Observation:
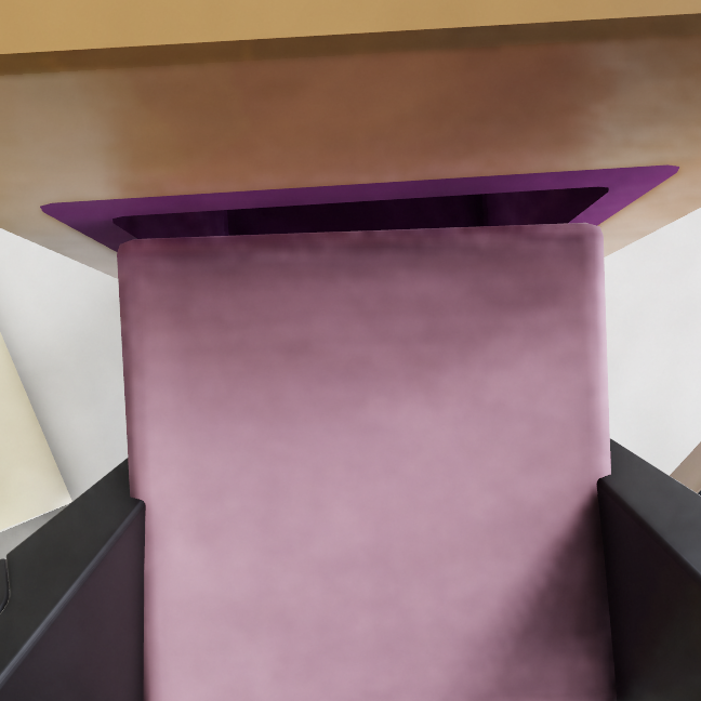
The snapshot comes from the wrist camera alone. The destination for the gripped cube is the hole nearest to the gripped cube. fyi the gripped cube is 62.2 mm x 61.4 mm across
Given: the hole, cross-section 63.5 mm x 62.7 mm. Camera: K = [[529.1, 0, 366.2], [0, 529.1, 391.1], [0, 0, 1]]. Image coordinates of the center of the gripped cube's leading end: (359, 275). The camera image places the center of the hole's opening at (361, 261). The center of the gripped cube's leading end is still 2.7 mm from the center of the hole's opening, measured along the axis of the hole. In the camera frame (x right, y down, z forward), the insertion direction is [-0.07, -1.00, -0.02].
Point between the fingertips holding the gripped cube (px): (364, 434)
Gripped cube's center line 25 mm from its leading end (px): (365, 413)
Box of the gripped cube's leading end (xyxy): [111, 217, 607, 305]
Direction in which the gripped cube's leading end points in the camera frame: [-0.04, -1.00, -0.03]
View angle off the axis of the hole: 77°
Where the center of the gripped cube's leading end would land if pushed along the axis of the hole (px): (358, 260)
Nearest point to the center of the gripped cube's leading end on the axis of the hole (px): (362, 276)
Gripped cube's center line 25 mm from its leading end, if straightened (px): (368, 413)
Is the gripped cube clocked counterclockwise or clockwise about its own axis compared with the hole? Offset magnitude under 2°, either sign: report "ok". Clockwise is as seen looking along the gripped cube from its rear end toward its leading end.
ok
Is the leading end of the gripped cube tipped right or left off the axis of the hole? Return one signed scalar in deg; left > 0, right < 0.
-1
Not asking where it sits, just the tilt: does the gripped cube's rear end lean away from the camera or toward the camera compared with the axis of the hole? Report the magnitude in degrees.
1° away
